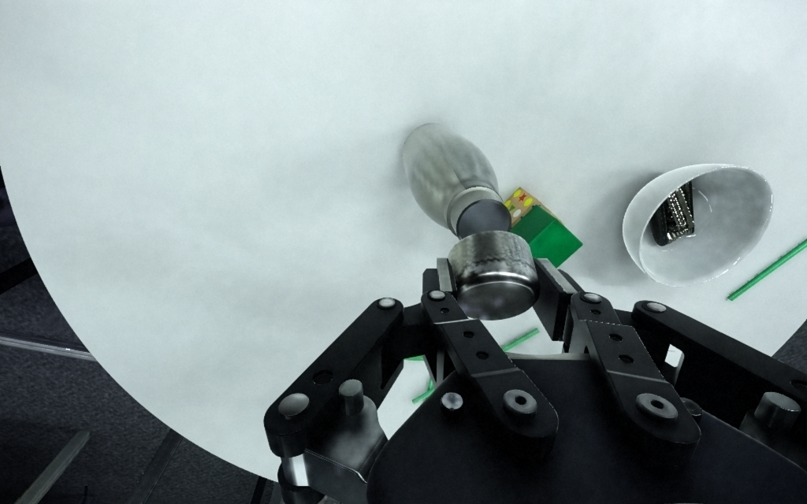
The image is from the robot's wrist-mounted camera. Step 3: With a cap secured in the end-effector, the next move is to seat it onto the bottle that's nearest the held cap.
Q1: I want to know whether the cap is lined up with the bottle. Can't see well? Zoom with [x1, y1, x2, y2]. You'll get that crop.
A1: [390, 150, 580, 340]
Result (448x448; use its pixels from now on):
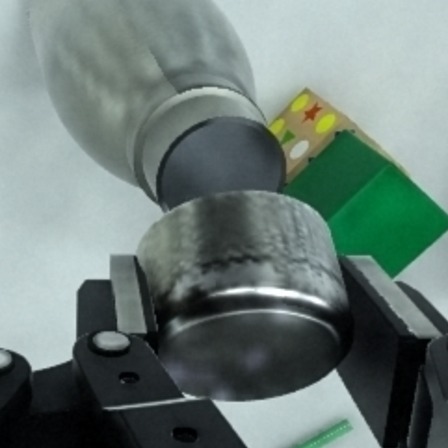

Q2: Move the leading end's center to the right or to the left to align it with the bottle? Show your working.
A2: Leading end at (230, 249), bottle at (221, 179)
Gap along the axis ≈ 31.5 mm
Pushed straight on, it lands at (192, 191)
Its miss has a component of 27.3 px to the left
Scale that way ≈ 4.06 px/mm
Offset = 27.3 / 4.06 = 6.7 mm
=> Right

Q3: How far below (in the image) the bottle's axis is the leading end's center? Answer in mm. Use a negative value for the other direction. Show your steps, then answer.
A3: Leading end at (230, 249), bottle at (221, 179)
Gap along the axis ≈ 31.5 mm
Pushed straight on, it lands at (192, 191)
Its miss has a component of 11.7 px toward the bottom of the picture
Scale that way ≈ 3.83 px/mm
Offset = 11.7 / 3.83 = 3.1 mm
=> 3.1

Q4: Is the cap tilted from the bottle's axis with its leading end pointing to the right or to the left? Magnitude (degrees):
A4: Right, 5°

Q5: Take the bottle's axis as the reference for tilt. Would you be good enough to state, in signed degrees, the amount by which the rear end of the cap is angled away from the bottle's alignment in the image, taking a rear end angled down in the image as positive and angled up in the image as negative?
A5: +24°
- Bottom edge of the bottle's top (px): (214, 239)
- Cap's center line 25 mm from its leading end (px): (247, 353)
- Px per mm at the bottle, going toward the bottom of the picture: 3.9
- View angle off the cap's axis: 52°
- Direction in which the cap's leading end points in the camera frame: [0.03, -0.77, 0.64]
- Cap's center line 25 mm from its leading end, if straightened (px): (270, 312)
